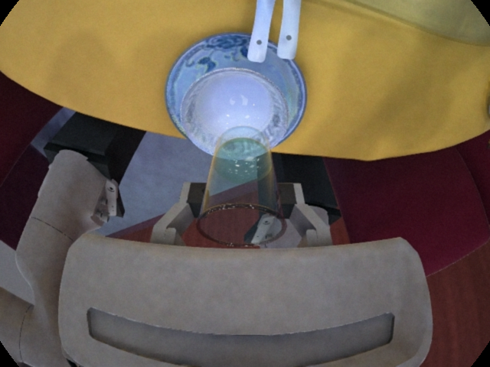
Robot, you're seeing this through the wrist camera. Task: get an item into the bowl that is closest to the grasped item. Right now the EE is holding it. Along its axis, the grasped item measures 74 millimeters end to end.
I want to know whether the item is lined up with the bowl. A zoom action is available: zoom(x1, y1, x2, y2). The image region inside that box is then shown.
zoom(110, 0, 380, 270)
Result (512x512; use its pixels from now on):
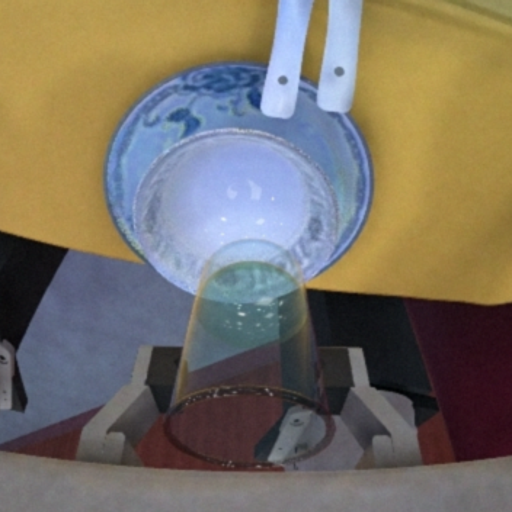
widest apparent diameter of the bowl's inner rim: 200 px
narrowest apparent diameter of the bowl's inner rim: 166 px
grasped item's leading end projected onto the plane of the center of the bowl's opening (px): (253, 211)
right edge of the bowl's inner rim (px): (335, 235)
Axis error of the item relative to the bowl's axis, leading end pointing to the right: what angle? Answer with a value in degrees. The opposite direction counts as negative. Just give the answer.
0
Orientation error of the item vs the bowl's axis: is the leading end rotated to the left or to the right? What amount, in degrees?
0°
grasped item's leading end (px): (252, 276)
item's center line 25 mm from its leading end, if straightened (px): (251, 319)
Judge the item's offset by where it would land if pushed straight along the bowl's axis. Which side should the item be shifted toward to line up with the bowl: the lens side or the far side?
the far side
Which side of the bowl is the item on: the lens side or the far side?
the lens side
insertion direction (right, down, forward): [0.00, -0.78, 0.63]
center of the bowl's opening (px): (235, 229)
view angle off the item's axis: 40°
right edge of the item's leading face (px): (300, 279)
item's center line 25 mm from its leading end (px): (251, 319)
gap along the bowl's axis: 53.4 mm
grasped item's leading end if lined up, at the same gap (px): (230, 295)
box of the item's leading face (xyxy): [204, 237, 300, 309]
